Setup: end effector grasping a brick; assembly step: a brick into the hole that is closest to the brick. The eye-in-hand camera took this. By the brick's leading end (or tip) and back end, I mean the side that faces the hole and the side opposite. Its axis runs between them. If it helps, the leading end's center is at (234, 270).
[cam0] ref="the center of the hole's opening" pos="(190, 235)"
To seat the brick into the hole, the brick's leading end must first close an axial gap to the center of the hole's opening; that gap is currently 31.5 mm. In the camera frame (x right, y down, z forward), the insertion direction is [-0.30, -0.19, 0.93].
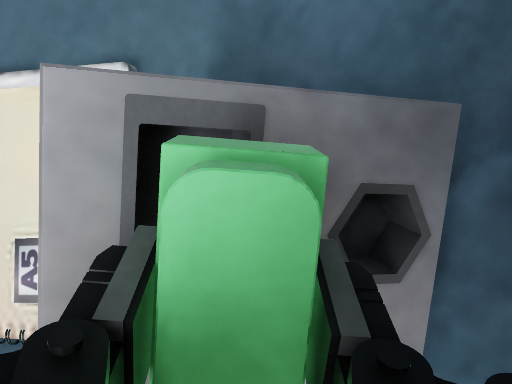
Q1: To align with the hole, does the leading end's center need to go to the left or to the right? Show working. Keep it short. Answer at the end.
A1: Leading end at (234, 270), hole at (190, 235)
Gap along the axis ≈ 31.5 mm
Pushed straight in, it lands at (207, 235)
Its miss has a component of 17.0 px to the right
Scale that way ≈ 3.29 px/mm
Offset = 17.0 / 3.29 = 5.2 mm
Answer: left

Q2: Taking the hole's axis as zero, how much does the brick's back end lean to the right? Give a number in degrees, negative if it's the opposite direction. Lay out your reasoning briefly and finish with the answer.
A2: Leading end at (234, 270)
30 mm back along its center line: (232, 324)
If it were straight, that would be at (276, 324)
The difference has a component of 42.4 px to the left
At about 5.16 px/mm, that's 42.4 / 5.16 = 8.2 mm
Its back end leans asin(8.2 / 30) = 16° that way, so its leading end points to the right
Answer: -16

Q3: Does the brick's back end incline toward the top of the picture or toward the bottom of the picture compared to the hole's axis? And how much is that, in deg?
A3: up, 2°
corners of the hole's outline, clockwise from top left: (138, 123), (251, 130), (234, 332), (129, 339)
